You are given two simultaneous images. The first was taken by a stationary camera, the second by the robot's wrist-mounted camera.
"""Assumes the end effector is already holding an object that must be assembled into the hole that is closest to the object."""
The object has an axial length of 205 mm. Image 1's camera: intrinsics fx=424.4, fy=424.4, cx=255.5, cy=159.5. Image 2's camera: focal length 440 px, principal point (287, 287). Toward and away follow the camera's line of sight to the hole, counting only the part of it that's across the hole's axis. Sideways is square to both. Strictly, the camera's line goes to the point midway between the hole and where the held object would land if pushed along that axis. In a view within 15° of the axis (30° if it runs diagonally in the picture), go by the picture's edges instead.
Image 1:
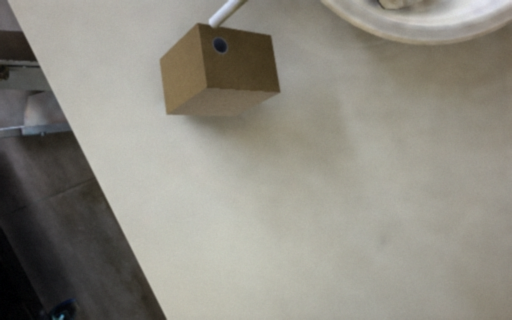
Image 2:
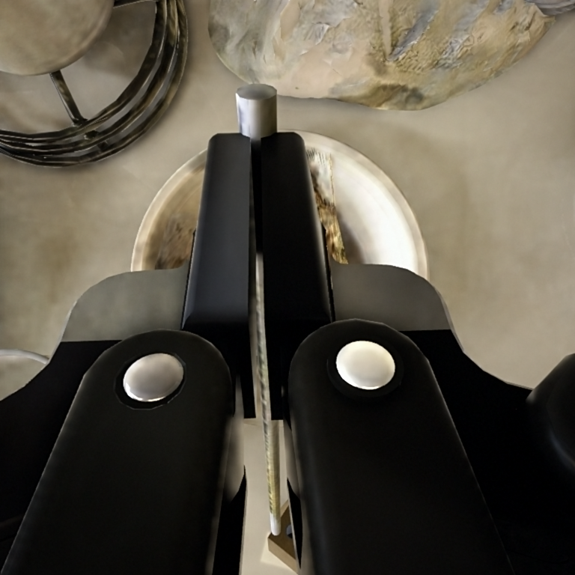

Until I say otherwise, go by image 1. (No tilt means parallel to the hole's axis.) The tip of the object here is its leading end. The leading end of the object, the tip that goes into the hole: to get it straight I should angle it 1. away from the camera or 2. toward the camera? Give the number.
1

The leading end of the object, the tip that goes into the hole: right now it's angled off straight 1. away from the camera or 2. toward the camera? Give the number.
2

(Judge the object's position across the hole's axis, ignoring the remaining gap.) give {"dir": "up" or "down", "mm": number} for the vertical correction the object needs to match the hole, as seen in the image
{"dir": "down", "mm": 8}

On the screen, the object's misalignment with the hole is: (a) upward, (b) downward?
(a) upward

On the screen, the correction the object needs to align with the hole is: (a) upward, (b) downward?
(b) downward
